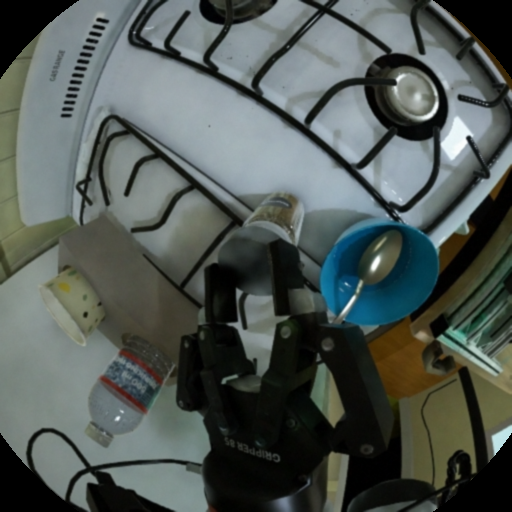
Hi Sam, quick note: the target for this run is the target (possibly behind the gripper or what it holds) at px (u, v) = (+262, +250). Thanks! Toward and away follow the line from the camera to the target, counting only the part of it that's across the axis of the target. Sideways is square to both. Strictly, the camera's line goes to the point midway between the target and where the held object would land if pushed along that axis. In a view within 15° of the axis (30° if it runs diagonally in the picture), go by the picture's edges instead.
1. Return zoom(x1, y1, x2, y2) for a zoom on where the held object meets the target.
zoom(170, 190, 300, 320)
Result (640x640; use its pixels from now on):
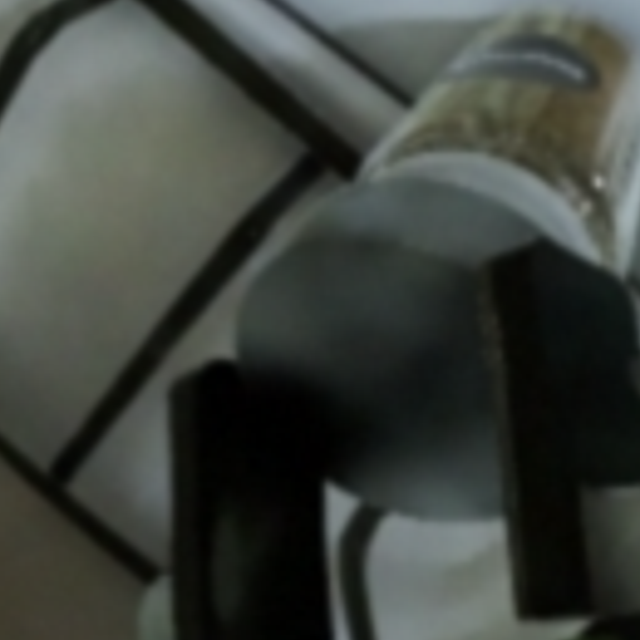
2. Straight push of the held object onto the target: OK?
Not yet. Swing the held object's rear end 9 deg nearer to the camera, pivoting on its leading end. Then push it straight on.
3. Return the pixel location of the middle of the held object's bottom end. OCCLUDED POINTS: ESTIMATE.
[437, 327]
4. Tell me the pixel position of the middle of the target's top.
[457, 295]
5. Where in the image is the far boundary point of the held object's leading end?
[383, 429]
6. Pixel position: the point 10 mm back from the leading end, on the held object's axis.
[411, 377]
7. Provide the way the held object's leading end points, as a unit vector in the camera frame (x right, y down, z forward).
[0.32, -0.60, 0.73]
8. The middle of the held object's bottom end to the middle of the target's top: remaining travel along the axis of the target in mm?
9.1 mm
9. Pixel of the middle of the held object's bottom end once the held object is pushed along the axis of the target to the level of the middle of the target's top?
[454, 294]
